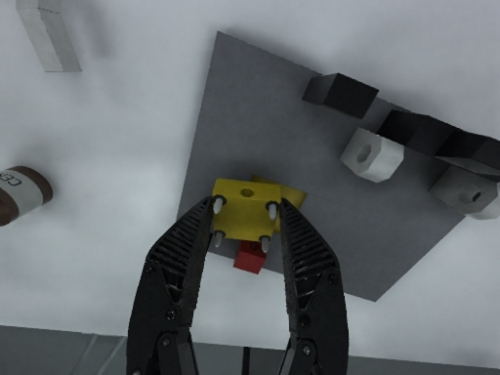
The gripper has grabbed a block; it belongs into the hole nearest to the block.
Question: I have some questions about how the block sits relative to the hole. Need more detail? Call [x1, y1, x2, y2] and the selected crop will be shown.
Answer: [130, 100, 350, 320]
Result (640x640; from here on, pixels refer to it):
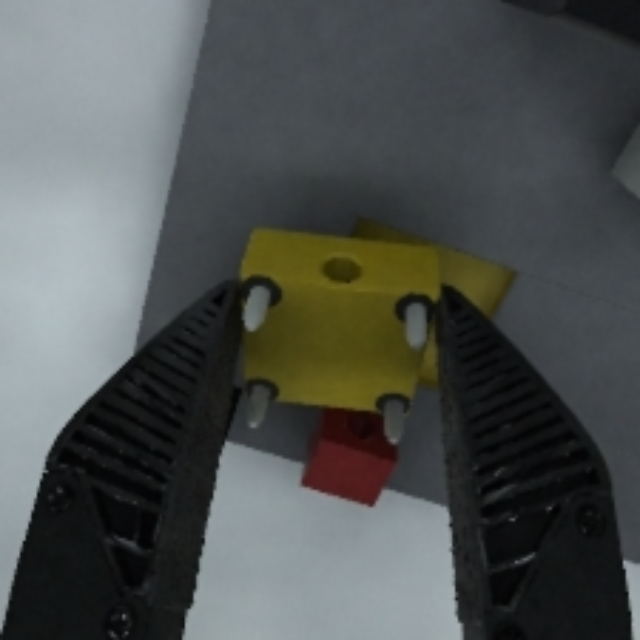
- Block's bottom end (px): (338, 301)
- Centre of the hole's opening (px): (407, 313)
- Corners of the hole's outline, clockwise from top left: (357, 216), (520, 272), (450, 397), (305, 350)
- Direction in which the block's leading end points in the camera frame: [0.07, -0.62, 0.78]
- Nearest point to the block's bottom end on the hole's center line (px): (408, 326)
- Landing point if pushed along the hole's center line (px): (340, 288)
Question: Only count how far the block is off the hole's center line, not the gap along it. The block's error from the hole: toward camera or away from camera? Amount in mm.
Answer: Toward camera, 7 mm.
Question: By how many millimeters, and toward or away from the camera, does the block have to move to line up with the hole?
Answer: 7 mm away from the camera.
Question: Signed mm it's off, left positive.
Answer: 20 mm
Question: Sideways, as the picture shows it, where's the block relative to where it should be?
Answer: Too far left
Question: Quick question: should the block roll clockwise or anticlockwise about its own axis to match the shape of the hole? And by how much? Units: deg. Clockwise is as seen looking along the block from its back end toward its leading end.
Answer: Clockwise, 13°
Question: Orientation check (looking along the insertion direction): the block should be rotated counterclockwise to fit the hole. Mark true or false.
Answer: False
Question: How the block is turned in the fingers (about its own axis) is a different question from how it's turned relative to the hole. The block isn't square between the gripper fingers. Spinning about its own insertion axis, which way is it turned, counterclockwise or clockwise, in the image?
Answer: clockwise
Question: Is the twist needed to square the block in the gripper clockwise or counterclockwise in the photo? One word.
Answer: counterclockwise
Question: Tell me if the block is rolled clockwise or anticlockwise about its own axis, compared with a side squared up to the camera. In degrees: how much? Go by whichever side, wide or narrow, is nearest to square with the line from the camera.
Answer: 0°
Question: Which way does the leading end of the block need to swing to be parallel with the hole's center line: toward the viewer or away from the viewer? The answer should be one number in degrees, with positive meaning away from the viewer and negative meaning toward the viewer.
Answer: 12
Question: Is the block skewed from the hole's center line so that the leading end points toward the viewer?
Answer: Yes
